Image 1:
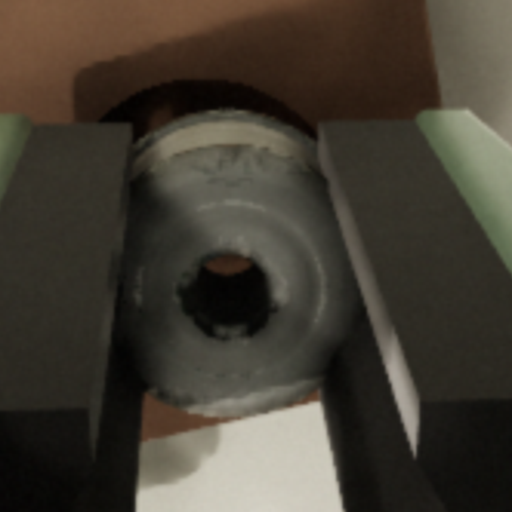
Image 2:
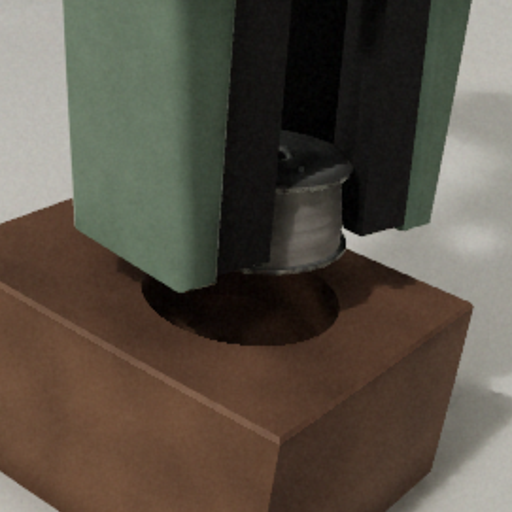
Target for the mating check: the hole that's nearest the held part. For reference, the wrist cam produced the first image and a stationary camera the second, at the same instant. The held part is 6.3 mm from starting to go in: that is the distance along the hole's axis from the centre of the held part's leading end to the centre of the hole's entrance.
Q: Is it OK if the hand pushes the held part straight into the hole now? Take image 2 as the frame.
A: Not yet. Tilt the held part's back end 4° to the right and 3° toward the viewer, pivoting on its leading end. Move the held part 2 mm toward the viewer. Then slide it straight in.
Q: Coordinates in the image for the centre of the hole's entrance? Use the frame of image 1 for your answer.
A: [203, 218]
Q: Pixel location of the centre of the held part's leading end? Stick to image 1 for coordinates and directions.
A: [227, 240]
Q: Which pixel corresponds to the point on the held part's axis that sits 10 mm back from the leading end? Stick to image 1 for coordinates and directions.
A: [230, 284]
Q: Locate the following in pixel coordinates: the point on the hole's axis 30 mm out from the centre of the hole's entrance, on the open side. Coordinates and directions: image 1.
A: [213, 394]
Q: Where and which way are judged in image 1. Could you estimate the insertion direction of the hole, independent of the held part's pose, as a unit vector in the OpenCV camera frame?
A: [-0.07, -0.58, 0.81]
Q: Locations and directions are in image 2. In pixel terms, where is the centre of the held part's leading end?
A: [255, 242]
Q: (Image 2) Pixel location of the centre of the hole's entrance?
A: [240, 293]
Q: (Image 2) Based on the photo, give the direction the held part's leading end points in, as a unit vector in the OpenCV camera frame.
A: [-0.09, 0.94, 0.34]
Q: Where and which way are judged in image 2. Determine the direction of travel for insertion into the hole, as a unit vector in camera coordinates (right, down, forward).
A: [-0.15, 0.91, 0.39]
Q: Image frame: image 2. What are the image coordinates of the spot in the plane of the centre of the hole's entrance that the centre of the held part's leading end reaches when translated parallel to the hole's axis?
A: [248, 287]
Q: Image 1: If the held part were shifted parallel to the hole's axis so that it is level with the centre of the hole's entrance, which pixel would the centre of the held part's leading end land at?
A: [224, 210]
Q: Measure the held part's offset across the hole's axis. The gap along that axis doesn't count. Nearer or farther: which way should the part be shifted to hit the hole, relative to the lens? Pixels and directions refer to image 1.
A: Farther
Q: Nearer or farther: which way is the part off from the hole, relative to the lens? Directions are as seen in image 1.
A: Nearer
